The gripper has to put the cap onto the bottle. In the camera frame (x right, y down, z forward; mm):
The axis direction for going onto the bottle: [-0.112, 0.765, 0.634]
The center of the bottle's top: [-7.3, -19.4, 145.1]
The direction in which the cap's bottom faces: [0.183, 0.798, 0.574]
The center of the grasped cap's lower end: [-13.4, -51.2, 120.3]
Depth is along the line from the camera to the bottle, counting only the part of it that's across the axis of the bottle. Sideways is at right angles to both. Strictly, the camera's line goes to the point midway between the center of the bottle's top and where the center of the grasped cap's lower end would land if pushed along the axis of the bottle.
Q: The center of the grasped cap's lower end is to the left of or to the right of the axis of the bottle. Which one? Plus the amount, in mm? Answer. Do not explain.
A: 10.5 mm left
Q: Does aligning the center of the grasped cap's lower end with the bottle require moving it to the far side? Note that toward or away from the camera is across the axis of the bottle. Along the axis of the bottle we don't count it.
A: no
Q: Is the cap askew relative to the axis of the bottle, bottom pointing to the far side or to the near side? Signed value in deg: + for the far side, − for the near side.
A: -5
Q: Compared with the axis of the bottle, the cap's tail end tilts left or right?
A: left
